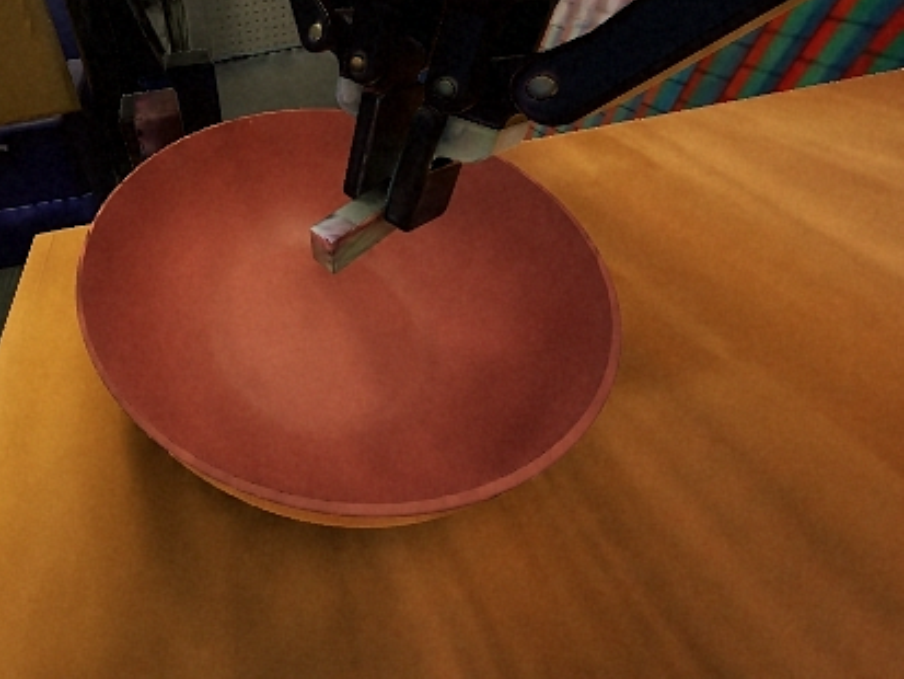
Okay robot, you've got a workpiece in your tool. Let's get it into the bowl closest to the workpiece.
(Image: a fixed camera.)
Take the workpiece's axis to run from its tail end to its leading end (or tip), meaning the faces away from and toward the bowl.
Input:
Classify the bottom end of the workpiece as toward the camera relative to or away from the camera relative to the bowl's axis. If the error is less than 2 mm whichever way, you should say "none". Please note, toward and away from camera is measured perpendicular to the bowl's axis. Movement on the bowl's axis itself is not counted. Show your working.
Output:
Leading end at (387, 220), bowl at (306, 218)
Gap along the axis ≈ 6.9 mm
Pushed straight in, it lands at (385, 235)
Its miss has a component of 9.3 px toward the camera
Scale that way ≈ 1.99 px/mm
Offset = 9.3 / 1.99 = 4.7 mm
So: toward

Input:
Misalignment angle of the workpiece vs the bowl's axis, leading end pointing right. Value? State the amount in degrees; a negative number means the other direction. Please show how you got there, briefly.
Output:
Leading end at (387, 220)
10 mm back along its center line: (387, 197)
If it were straight, that would be at (389, 197)
The difference has a component of 2.3 px left
At about 3.47 px/mm, that's 2.3 / 3.47 = 0.7 mm
Its tail end leans asin(0.7 / 10) = 4° that way, so its leading end points right
So: 4

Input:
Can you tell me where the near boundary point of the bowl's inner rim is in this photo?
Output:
(264, 487)

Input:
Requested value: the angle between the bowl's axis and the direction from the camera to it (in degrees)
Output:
47°
